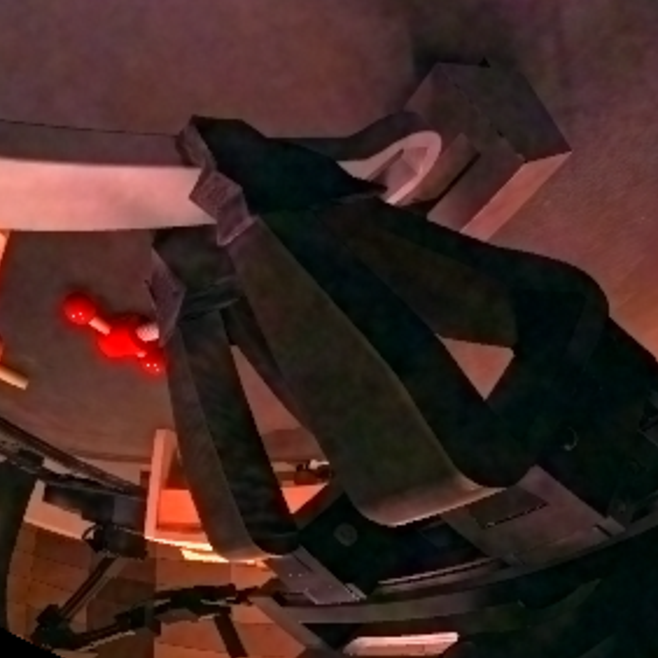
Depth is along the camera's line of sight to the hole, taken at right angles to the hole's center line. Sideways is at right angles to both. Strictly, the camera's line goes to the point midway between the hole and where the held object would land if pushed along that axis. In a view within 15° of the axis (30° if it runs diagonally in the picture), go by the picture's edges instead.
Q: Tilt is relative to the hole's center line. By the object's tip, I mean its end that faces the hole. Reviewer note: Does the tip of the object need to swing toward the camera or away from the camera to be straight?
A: The tip needs to swing 3° toward the camera.

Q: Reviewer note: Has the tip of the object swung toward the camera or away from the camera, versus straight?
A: The tip has swung 3° away from the camera.

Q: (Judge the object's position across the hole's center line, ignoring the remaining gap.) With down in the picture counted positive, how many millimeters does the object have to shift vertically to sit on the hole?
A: 7.6 mm

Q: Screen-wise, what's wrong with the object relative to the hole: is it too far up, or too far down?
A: It's too far up on the screen.

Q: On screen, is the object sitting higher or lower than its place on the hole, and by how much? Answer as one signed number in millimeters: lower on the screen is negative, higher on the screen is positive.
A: +7.6 mm

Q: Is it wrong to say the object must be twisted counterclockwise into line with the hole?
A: Yes

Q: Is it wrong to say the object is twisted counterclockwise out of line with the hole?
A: No

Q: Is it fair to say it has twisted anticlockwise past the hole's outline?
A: Yes

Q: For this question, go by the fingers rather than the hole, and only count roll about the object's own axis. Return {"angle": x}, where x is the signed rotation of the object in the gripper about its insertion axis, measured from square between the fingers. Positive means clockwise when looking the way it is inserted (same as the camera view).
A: {"angle": -3}
